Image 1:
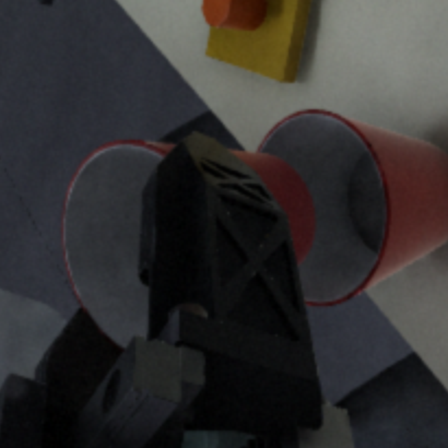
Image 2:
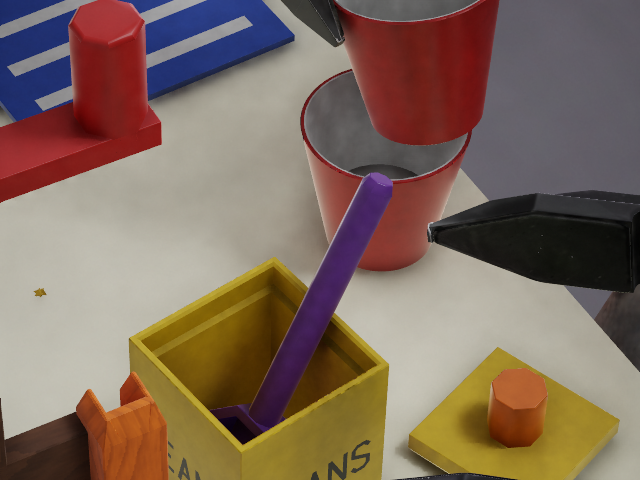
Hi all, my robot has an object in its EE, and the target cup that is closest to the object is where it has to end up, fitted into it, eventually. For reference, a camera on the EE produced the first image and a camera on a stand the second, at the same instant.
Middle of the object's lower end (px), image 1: [263, 215]
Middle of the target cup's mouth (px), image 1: [311, 208]
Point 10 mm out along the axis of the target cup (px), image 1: [285, 211]
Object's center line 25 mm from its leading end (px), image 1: [205, 233]
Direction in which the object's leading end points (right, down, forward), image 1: [0.69, -0.09, 0.71]
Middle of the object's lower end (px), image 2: [426, 113]
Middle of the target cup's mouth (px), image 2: [386, 122]
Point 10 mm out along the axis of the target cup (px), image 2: [387, 98]
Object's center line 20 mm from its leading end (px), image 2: [421, 59]
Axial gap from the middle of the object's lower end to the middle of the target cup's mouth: 6.5 mm
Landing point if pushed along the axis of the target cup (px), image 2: [425, 128]
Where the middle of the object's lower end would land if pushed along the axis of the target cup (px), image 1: [279, 213]
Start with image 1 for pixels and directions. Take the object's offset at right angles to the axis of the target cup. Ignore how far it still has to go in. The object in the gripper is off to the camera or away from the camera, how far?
Away from the camera, 12.6 mm.
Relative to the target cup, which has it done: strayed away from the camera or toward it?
away
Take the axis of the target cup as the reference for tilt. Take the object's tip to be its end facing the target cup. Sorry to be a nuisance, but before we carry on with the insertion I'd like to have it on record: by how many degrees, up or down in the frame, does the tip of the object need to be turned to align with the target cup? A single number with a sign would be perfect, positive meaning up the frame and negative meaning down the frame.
-7°
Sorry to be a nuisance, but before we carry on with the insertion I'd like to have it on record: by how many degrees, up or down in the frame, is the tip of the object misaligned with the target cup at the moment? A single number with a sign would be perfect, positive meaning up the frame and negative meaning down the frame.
+7°
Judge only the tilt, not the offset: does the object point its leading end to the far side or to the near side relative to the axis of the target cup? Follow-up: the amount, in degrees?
10° to the far side
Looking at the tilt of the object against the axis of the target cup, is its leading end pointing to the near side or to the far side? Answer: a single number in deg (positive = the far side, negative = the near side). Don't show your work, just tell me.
10
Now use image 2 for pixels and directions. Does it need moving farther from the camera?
Yes.
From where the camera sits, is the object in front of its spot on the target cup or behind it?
in front
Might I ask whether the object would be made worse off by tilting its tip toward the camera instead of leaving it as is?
Yes
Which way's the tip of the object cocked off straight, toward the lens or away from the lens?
Toward
